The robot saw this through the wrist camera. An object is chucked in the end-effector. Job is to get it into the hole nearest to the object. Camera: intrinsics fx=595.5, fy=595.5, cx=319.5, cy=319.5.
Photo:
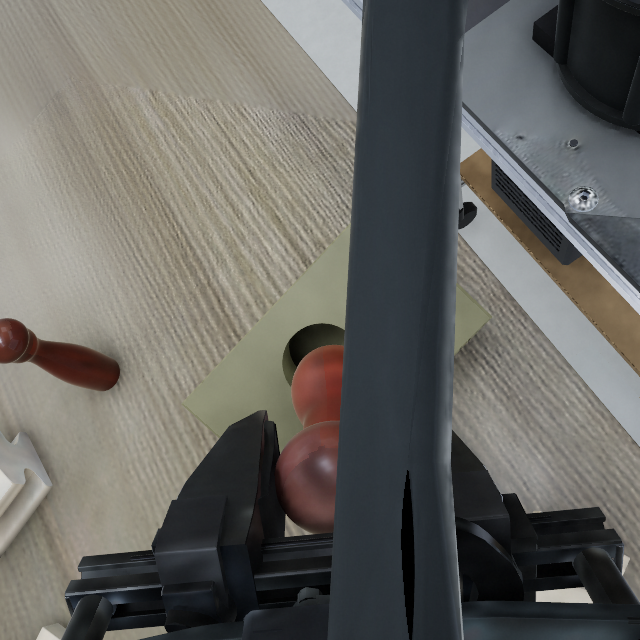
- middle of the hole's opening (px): [322, 363]
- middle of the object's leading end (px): [334, 379]
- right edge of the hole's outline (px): [362, 363]
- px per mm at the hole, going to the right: 3.1
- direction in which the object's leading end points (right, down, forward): [0.01, -0.38, 0.92]
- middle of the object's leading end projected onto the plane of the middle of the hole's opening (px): [333, 367]
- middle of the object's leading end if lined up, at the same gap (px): [321, 374]
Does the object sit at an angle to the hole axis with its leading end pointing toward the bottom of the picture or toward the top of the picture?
up
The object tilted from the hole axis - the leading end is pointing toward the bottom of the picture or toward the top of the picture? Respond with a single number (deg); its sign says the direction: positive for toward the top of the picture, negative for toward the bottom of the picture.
16
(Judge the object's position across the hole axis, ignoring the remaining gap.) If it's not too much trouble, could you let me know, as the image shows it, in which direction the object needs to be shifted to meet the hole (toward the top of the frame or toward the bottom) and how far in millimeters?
Toward the top of the frame, 1.6 mm
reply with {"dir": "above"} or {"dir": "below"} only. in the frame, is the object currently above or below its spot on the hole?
{"dir": "below"}
